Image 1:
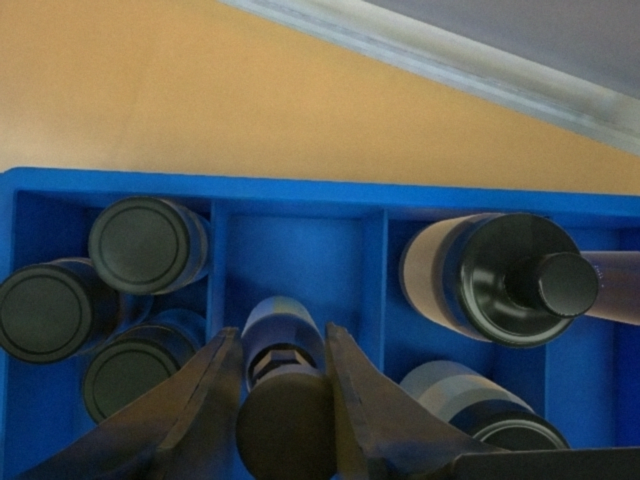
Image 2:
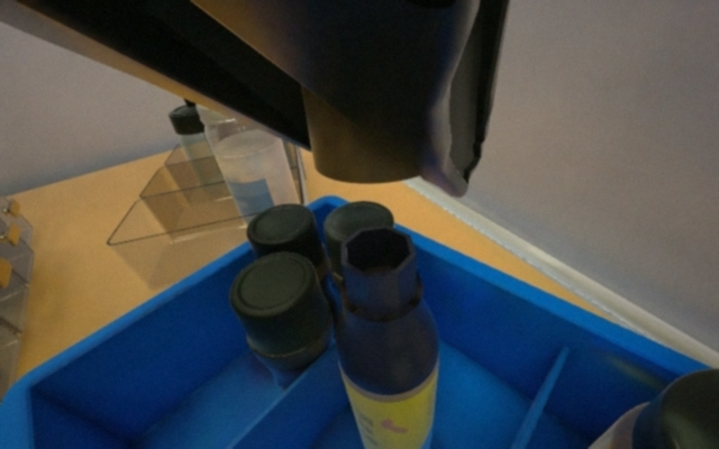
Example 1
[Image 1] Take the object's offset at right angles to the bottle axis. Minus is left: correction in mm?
-2.6 mm

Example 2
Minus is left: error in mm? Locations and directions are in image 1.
2.6 mm

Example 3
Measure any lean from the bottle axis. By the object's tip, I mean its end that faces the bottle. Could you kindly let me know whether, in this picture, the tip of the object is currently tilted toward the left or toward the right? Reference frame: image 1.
The tip is tilted toward the right.

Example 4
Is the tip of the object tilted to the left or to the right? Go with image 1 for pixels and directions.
The tip is tilted to the right.

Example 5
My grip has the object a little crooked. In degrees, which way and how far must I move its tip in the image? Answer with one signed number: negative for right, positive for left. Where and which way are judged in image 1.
4°

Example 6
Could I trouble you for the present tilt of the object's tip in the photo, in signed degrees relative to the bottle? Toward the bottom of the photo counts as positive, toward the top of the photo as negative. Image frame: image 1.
+6°

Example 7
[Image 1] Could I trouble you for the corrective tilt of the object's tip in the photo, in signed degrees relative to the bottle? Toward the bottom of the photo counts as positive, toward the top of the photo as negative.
-6°
